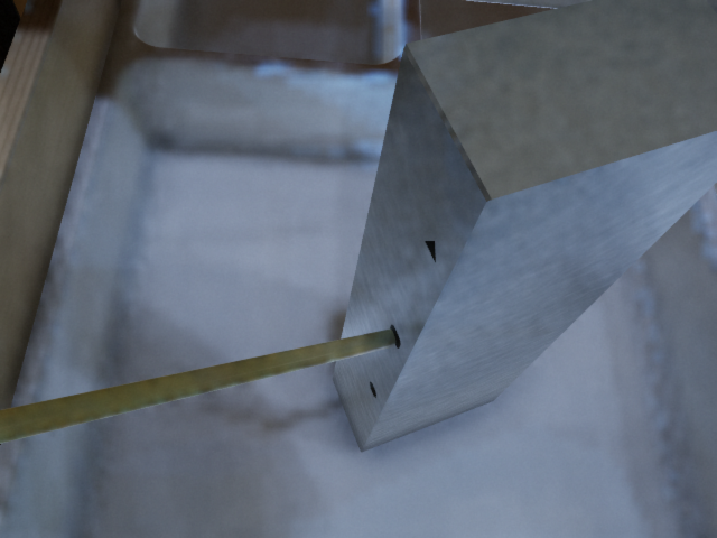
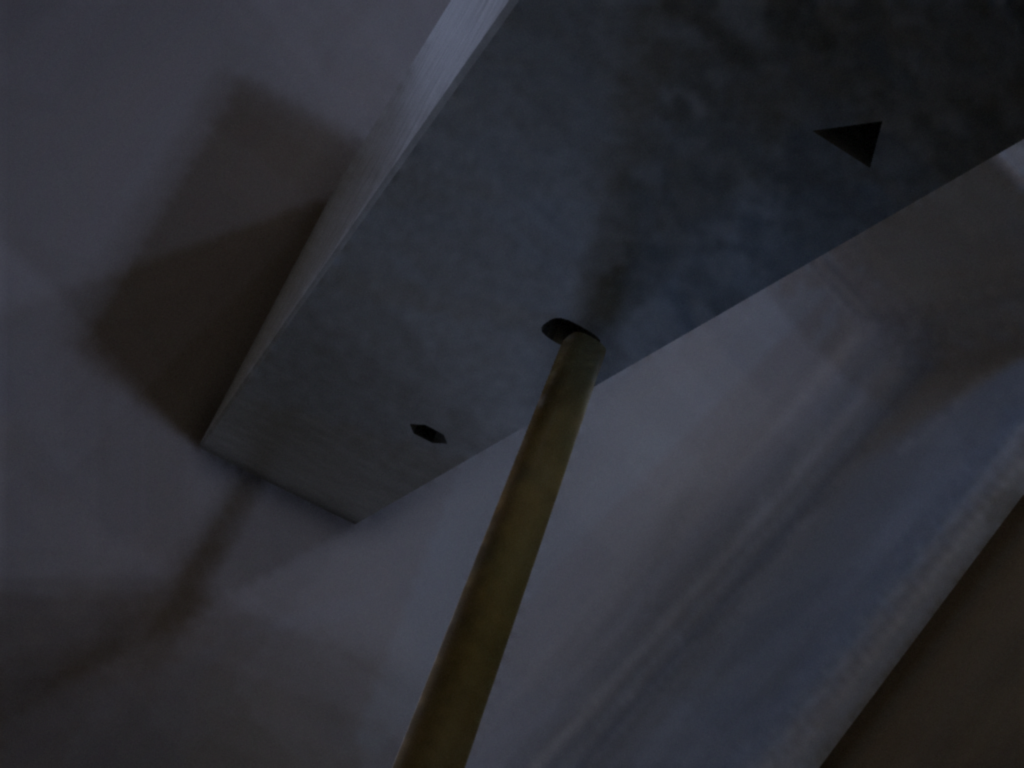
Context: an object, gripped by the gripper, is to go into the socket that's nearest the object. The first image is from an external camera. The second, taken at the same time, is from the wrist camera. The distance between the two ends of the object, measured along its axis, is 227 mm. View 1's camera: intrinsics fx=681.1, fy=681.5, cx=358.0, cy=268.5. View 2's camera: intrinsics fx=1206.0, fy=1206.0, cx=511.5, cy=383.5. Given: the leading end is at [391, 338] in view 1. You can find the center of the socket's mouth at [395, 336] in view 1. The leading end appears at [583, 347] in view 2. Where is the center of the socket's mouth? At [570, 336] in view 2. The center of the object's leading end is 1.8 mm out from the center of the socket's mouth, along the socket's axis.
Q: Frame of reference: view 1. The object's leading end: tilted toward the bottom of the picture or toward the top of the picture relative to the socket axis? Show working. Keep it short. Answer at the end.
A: Leading end at [391, 338]
50 mm back along its center line: [177, 386]
If it were straight, that would be at [181, 411]
The difference has a component of 23.7 px toward the top of the picture
At about 4.76 px/mm, that's 23.7 / 4.76 = 5.0 mm
Its back end leans asin(5.0 / 50) = 6° that way, so its leading end points toward the bottom of the picture
=> down

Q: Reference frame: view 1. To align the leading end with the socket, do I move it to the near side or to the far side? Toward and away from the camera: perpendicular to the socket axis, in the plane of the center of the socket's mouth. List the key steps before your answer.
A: View 1: leading end at [391, 338], socket at [395, 336]
View 2: leading end at [583, 347], socket at [570, 336]
Let g be the gap along the axis, d the offset away from view 1's camera, and s the offset downward in view 1
s ≈ 0.0 mm
In view 1 it looks 1.0 mm out along the axis: 0.96 g + 0.27 d = 1.0
In view 2 it looks 1.6 mm across the axis (right is positive): -0.54 d + 0.84 s = 1.6
Solving: g = 1.9 mm, d = -3.0 mm
=> far side

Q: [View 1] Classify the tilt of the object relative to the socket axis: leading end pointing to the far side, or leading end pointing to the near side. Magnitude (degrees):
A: far side, 11 degrees
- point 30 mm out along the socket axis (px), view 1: [276, 377]
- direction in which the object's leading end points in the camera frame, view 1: [0.90, -0.16, 0.41]
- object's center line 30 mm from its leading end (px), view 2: [485, 614]
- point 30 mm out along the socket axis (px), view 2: [458, 613]
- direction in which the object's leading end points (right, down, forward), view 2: [0.31, -0.76, 0.58]
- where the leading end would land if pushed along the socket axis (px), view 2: [589, 331]
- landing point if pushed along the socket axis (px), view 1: [398, 335]

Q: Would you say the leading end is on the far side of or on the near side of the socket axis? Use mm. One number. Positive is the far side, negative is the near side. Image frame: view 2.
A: -2.4
